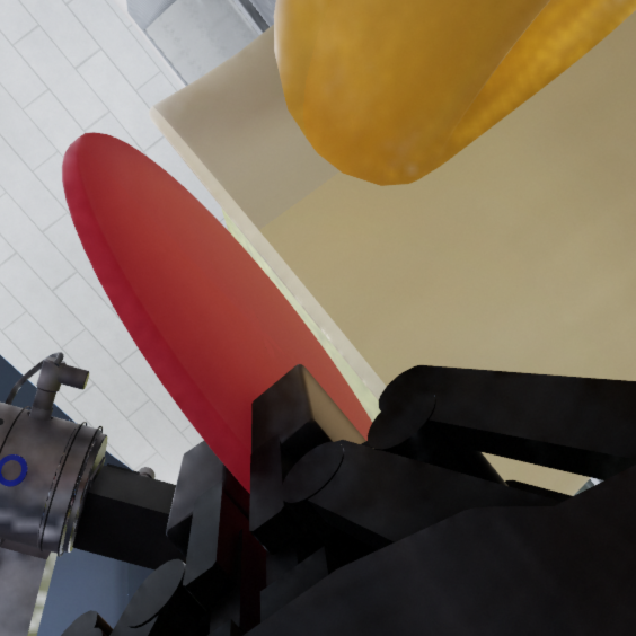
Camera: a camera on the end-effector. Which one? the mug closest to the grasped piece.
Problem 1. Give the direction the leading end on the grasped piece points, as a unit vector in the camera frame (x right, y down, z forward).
[0.77, -0.63, -0.11]

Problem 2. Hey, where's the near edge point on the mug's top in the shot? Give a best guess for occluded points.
[318, 328]

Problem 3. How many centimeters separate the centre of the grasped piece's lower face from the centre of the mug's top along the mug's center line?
0.81 cm

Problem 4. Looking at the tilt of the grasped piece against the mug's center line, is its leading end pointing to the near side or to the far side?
near side

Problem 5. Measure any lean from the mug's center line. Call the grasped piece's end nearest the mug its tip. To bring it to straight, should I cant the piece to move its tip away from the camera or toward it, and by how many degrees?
Tip away from the camera, 8.3°

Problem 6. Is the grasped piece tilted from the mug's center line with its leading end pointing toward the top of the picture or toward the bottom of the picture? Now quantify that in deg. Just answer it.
1.2° down

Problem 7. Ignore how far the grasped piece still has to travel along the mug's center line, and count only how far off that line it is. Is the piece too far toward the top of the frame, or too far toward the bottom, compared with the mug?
Too far toward the top

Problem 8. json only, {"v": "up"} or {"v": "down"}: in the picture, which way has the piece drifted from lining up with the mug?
{"v": "up"}

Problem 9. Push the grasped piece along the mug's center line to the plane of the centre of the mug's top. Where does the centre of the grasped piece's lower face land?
[299, 304]

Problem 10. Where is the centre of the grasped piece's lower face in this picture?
[262, 334]

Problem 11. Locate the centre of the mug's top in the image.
[314, 322]

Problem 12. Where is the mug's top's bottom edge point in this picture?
[495, 547]
